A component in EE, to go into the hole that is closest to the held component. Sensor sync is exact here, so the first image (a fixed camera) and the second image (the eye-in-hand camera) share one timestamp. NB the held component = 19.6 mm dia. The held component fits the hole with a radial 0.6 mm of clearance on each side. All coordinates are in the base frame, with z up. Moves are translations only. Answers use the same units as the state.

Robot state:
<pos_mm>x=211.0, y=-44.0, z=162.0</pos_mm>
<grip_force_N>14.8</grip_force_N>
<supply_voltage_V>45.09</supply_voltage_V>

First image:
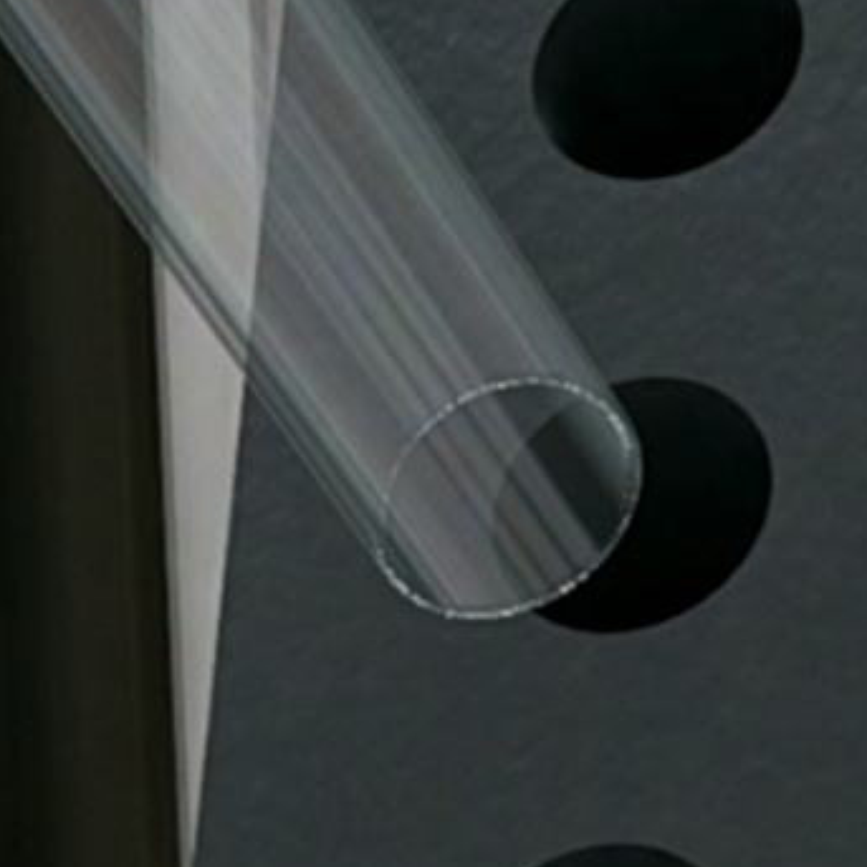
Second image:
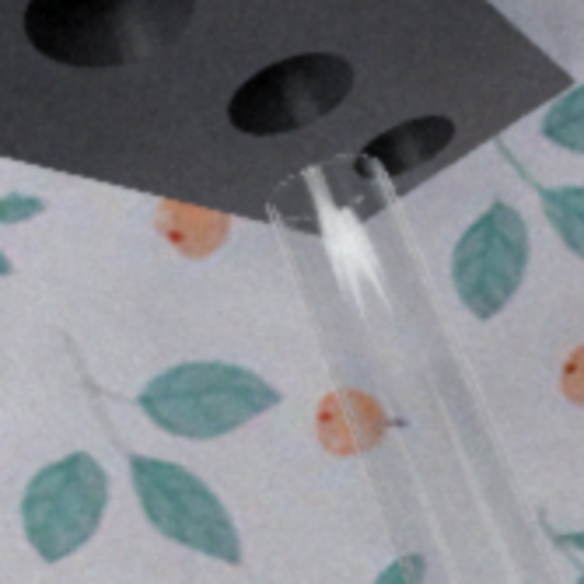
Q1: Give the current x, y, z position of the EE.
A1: x=211.0, y=-44.0, z=162.0
